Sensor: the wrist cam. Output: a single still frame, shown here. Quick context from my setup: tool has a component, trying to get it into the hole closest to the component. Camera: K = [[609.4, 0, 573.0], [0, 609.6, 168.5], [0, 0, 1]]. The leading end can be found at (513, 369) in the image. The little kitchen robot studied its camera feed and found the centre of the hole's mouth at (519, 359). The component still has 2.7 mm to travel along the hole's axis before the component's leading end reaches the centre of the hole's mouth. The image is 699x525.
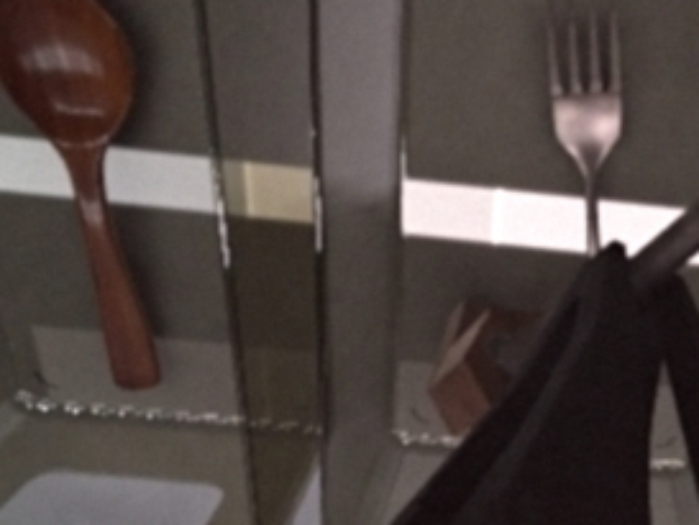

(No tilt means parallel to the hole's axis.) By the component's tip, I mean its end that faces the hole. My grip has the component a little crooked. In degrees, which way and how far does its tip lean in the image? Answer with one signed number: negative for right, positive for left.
7°
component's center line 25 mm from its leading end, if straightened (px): (544, 348)
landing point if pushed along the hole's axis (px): (510, 371)
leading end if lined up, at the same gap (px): (522, 356)
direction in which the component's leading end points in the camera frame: [-0.50, 0.58, 0.64]
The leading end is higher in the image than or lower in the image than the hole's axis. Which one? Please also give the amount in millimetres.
4 mm lower
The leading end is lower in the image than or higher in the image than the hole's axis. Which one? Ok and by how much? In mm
4 mm lower
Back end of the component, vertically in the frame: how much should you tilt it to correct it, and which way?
9°, down
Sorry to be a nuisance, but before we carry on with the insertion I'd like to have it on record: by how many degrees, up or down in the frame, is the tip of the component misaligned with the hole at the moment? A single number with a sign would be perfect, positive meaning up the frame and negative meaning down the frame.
-9°
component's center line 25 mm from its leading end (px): (553, 336)
